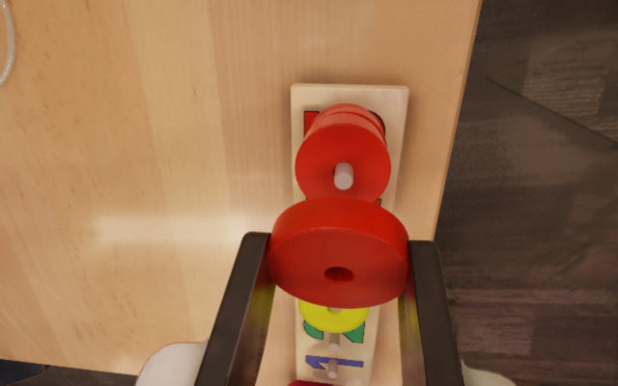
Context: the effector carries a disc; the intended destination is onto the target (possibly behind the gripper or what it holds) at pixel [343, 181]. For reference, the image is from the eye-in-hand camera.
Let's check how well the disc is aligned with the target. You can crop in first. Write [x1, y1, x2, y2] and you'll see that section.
[220, 100, 450, 330]
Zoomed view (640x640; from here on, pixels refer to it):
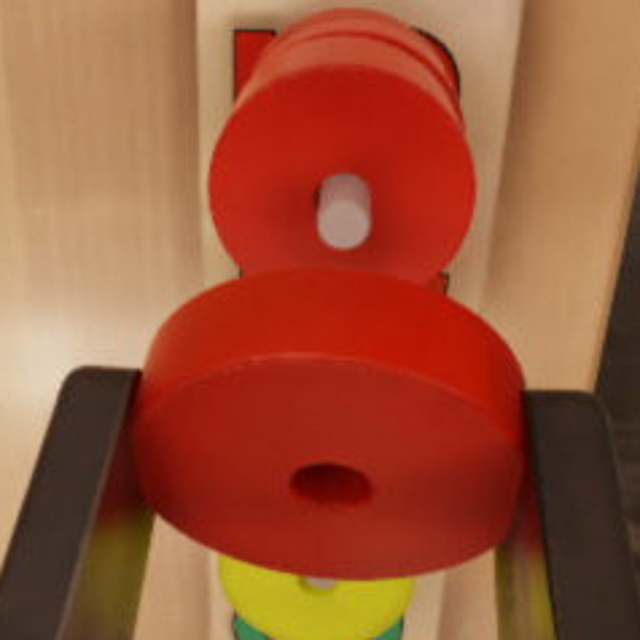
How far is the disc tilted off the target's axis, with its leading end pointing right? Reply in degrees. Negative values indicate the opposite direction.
1
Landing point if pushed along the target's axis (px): (339, 255)
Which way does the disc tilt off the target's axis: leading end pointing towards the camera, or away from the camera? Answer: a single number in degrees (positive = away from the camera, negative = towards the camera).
-19
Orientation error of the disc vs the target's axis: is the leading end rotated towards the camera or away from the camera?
Towards
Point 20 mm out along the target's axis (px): (338, 301)
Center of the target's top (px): (343, 227)
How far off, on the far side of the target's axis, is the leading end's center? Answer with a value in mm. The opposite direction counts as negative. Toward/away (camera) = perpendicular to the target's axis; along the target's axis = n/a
4.0
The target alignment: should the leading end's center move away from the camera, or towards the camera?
Towards
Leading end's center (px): (330, 395)
